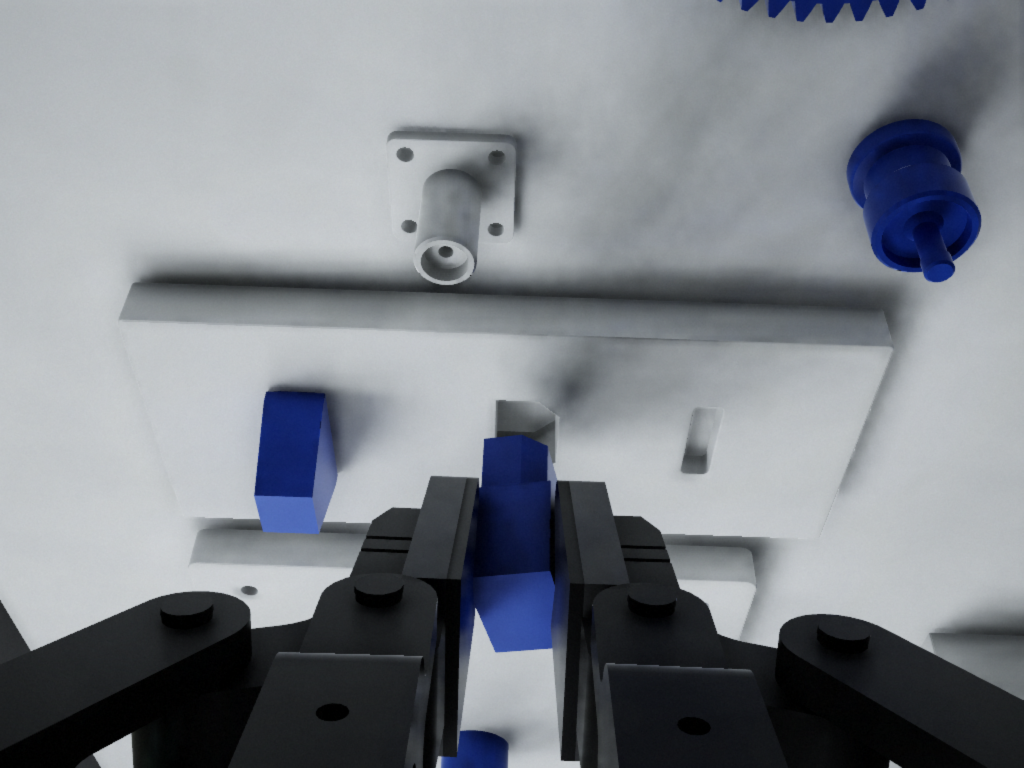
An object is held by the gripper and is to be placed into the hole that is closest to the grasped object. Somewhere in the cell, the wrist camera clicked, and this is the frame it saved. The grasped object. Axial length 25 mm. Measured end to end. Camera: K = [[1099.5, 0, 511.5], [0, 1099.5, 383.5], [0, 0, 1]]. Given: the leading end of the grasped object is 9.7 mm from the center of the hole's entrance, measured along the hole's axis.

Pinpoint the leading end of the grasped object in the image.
(524, 470)

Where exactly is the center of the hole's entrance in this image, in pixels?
(526, 439)

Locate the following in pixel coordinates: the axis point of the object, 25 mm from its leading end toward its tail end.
(521, 611)

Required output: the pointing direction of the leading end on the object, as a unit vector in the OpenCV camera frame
[0.03, -0.74, 0.67]

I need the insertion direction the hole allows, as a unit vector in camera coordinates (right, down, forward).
[0.03, -0.74, 0.68]

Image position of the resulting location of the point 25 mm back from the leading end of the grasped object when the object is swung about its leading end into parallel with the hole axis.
(521, 610)

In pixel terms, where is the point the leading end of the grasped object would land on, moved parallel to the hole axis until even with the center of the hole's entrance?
(526, 423)

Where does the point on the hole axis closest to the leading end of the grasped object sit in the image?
(525, 486)

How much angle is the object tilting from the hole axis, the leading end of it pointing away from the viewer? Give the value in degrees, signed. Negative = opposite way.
-1

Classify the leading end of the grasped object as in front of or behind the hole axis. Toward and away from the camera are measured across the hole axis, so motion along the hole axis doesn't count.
in front

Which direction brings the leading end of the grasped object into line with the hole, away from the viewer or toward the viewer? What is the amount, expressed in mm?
away, 4.0 mm
